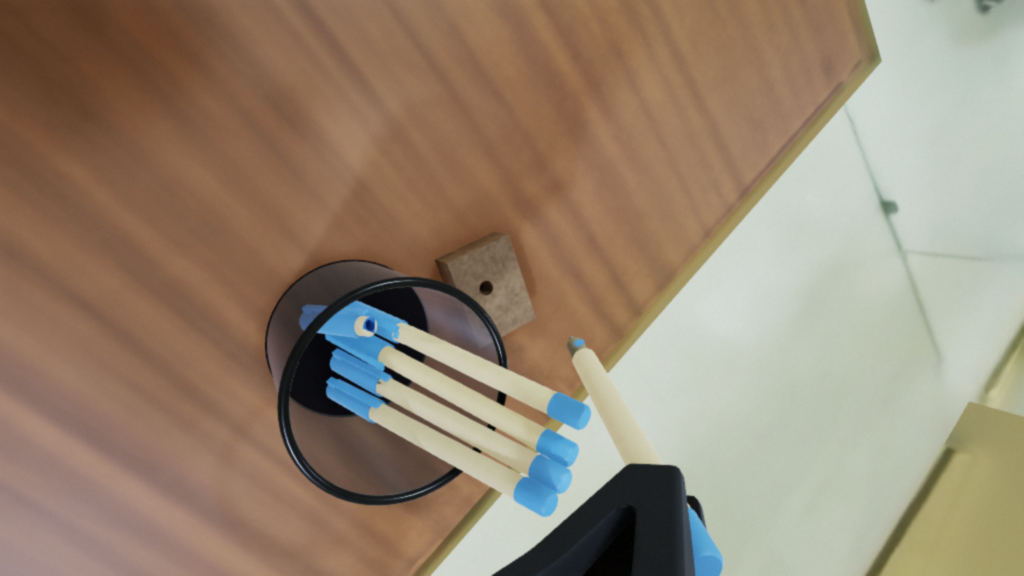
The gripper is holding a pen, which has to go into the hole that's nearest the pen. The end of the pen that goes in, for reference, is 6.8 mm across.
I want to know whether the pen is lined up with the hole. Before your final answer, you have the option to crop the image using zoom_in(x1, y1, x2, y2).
zoom_in(360, 190, 650, 480)
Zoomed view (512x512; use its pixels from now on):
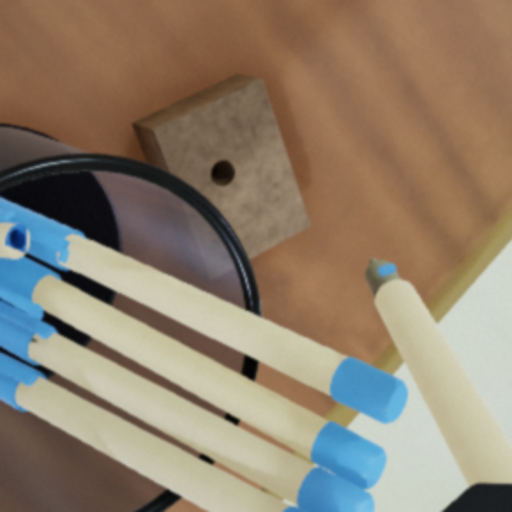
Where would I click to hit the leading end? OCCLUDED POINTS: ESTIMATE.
(372, 260)
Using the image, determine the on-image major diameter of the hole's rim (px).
26 px
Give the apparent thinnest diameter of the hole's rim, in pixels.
23 px
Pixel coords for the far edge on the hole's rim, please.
(233, 177)
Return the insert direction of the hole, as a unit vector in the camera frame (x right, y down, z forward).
[-0.48, -0.15, 0.87]
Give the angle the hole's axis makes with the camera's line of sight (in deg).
27°
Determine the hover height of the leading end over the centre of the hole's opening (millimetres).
91.2 mm
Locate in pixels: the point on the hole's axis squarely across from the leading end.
(395, 234)
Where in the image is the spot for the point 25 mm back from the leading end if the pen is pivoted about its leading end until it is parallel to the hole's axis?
(441, 288)
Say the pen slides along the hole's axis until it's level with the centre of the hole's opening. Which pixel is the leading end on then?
(204, 192)
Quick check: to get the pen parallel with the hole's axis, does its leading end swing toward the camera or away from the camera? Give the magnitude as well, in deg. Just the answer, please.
toward, 16°
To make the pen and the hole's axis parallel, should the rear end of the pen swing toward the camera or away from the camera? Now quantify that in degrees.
away, 16°
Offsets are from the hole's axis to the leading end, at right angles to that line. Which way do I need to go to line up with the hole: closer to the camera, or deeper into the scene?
Deeper into the scene.
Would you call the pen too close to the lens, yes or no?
Yes
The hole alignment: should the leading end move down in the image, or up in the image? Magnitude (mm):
up, 7.5 mm
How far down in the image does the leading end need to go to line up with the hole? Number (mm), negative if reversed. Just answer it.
-7.5
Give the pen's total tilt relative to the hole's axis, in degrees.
23°
